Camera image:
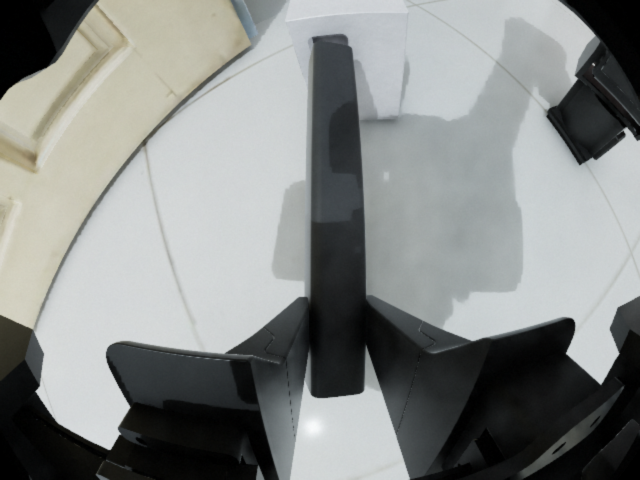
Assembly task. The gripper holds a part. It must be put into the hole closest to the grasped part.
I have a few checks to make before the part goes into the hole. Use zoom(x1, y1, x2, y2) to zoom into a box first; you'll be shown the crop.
zoom(250, 0, 440, 190)
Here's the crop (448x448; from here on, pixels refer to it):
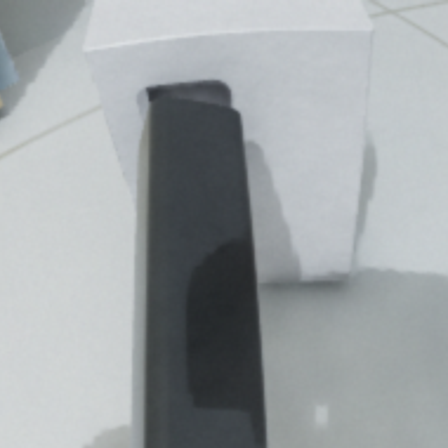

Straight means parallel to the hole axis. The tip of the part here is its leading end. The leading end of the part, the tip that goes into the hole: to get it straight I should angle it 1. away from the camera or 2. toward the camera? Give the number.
1

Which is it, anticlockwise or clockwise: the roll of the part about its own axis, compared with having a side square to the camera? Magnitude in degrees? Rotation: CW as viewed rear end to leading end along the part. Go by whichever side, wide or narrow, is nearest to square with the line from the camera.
clockwise, 14.7°

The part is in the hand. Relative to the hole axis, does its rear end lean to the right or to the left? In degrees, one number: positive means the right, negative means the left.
1.1

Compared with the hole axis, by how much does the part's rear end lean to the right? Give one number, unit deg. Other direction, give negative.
1.1

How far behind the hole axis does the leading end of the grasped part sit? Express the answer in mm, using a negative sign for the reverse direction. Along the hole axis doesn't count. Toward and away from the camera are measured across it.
-6

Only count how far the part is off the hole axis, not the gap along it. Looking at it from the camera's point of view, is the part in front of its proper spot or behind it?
front

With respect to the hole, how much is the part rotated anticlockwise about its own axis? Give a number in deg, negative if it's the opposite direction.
-21.3
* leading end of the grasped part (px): [188, 132]
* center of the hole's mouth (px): [187, 117]
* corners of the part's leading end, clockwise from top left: [152, 92], [245, 108], [220, 168], [135, 155]
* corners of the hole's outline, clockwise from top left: [133, 88], [229, 78], [237, 147], [150, 155]
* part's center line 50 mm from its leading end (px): [192, 289]
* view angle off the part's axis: 41.3°
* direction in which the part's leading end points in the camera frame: [0.00, -0.99, 0.15]
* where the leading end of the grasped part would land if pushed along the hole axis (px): [188, 99]
